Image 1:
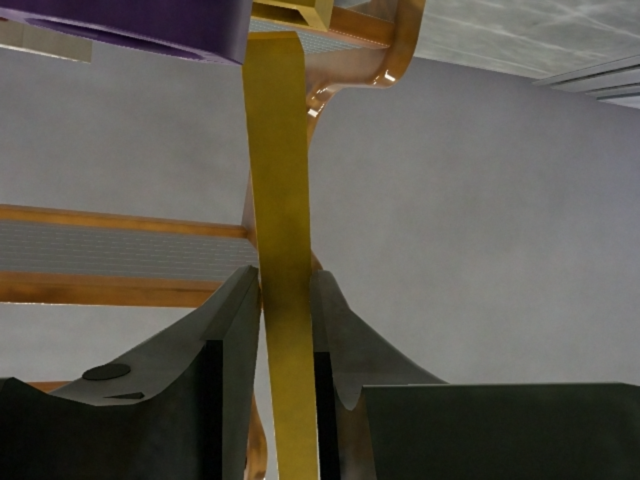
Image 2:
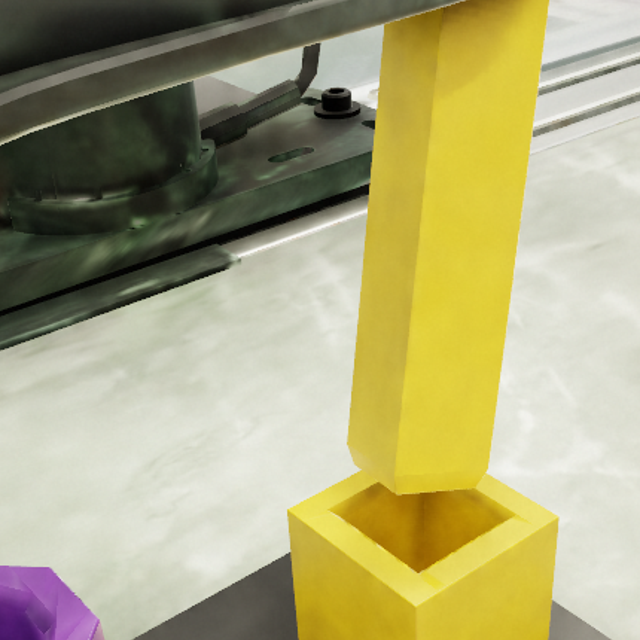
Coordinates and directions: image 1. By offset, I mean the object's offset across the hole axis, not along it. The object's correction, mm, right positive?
-2.0 mm
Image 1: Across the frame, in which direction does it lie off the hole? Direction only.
right
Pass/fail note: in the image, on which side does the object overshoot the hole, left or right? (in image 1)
Right
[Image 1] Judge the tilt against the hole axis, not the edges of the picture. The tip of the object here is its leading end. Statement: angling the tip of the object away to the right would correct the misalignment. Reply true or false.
true
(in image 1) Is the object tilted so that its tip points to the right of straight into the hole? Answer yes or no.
no
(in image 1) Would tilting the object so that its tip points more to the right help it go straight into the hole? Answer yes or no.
yes
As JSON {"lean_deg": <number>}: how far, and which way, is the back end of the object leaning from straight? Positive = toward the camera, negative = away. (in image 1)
{"lean_deg": -15}
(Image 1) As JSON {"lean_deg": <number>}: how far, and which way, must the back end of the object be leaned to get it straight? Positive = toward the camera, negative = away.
{"lean_deg": 15}
